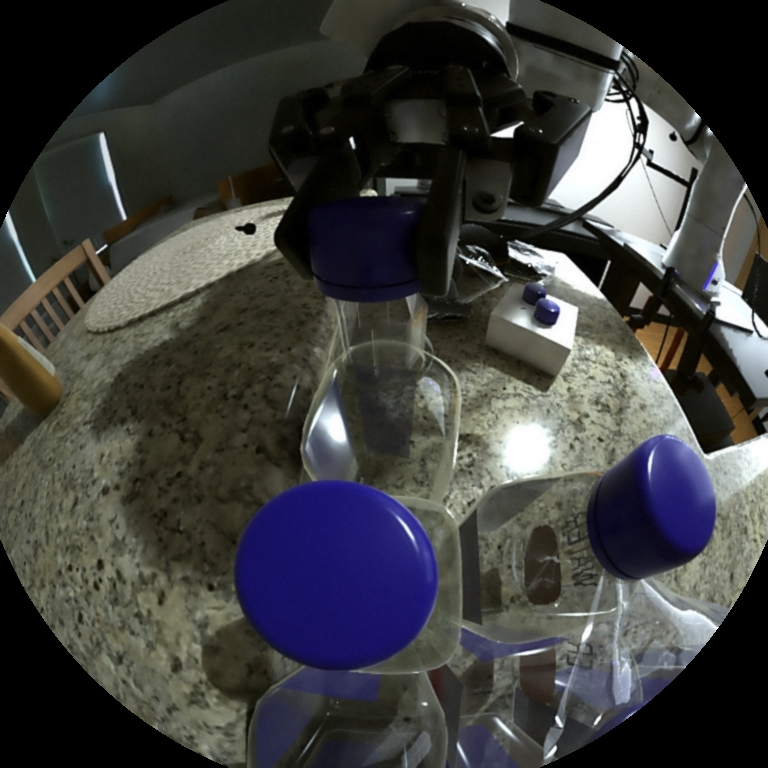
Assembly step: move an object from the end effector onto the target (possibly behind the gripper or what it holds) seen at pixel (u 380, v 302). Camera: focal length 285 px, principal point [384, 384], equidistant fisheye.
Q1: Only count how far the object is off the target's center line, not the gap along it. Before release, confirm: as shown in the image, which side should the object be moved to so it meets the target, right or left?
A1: Right
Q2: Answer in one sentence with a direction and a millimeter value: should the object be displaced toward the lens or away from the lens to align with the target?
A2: It should be displaced 2.7 mm toward the lens.
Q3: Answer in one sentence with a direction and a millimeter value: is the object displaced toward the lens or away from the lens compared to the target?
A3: It is displaced 2.7 mm away from the lens.
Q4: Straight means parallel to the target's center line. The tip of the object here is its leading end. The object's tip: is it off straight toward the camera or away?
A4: Toward, by 3.2°.
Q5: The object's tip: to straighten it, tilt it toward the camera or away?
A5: Away, by 3.2°.
